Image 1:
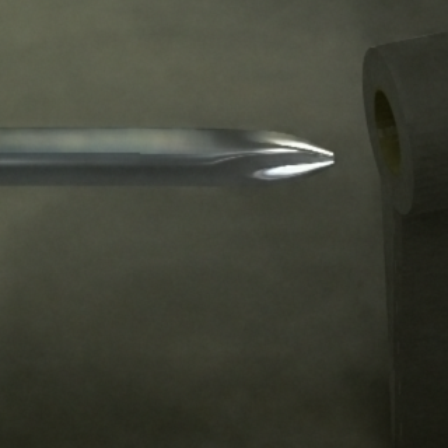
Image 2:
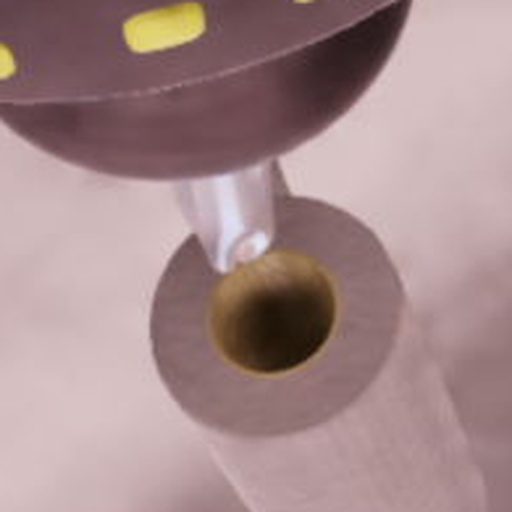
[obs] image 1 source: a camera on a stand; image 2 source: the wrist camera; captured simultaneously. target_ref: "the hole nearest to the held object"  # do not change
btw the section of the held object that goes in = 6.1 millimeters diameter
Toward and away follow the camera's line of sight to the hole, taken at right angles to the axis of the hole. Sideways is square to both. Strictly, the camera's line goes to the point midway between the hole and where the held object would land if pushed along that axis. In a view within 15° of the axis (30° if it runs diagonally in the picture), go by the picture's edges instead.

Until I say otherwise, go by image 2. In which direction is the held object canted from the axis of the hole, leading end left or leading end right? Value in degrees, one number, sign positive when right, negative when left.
-6
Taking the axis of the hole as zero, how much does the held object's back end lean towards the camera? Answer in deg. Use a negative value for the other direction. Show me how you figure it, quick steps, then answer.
If it were straight, the held object would be seen about 29° from end-on
It's seen about 20° from end-on
Its back end leans 29 - 20 = 9° towards the camera, so its leading end points away from the camera
=> 9
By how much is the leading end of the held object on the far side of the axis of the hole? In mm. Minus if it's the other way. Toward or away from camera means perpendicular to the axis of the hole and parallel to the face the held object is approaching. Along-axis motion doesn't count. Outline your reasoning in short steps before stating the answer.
Image 2: leading end at [235, 257], hole at [272, 311]
Image 1: leading end at [333, 159], hole at [387, 131]
Let g be the gap along the axis, d the offset away from image 2's camera, and s the offset to the right in image 2
s ≈ -0.4 mm
In image 2 it looks 4.3 mm out along the axis: 0.46 g + 0.89 d = 4.3
In image 1 it looks 6.0 mm out along the axis: 0.97 g + 0.11 d + 0.19 s = 6.0
Solving: g = 6.1 mm, d = 1.7 mm
=> 1.7
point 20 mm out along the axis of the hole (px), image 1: [199, 169]
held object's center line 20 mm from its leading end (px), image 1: [141, 157]
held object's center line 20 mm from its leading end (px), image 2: [214, 143]
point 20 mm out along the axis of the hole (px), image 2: [199, 178]
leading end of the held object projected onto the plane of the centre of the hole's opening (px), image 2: [256, 295]
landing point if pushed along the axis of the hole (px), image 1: [389, 147]
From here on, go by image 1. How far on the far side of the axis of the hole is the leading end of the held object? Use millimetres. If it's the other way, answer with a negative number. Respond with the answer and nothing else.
0.5
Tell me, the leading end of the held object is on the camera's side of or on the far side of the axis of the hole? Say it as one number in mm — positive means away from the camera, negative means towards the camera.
0.5
